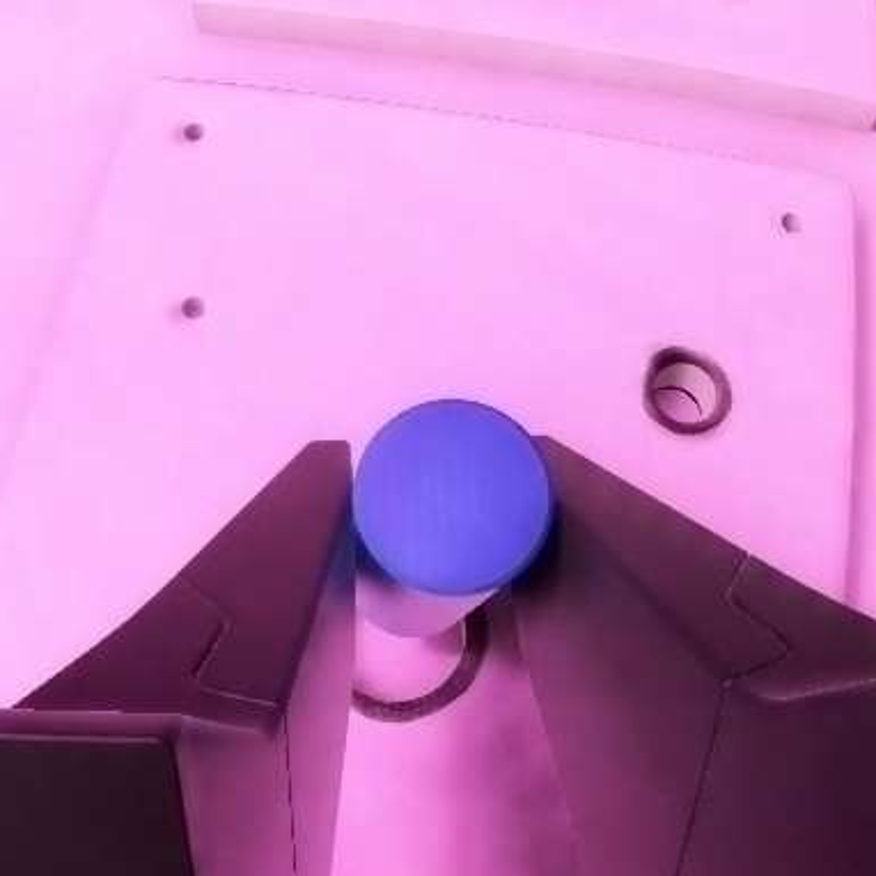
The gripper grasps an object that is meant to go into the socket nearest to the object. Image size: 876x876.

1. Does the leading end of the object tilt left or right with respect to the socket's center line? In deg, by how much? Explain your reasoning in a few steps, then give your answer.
Leading end at (412, 573)
30 mm back along its center line: (433, 534)
If it were straight, that would be at (410, 507)
The difference has a component of 22.9 px right
At about 10.43 px/mm, that's 22.9 / 10.43 = 2.2 mm
Its upper end leans asin(2.2 / 30) = 4° that way, so its leading end points left
Final answer: 4° left

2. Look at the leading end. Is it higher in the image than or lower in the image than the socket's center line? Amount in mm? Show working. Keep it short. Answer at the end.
Leading end at (412, 573), socket at (395, 632)
Gap along the axis ≈ 1.8 mm
Pushed straight in, it lands at (412, 576)
Its miss has a component of 55.7 px up in the image
Scale that way ≈ 7.93 px/mm
Offset = 55.7 / 7.93 = 7.0 mm
Final answer: 7.0 mm higher

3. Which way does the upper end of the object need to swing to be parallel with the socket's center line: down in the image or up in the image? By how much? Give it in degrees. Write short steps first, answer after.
Leading end at (412, 573)
30 mm back along its center line: (433, 534)
If it were straight, that would be at (410, 507)
The difference has a component of 27.0 px down in the image
At about 10.04 px/mm, that's 27.0 / 10.04 = 2.7 mm
Its upper end leans asin(2.7 / 30) = 5° that way, so its leading end points up in the image
Final answer: 5° up

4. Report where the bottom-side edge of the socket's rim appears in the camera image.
(396, 701)

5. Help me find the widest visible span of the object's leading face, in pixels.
131

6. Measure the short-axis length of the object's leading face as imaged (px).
128

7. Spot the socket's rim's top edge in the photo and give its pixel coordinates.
(395, 564)

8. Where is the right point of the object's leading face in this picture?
(477, 572)

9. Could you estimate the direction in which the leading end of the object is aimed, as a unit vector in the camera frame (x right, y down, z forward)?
[-0.01, 0.32, 0.95]

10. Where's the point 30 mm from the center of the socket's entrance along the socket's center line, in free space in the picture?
(389, 582)
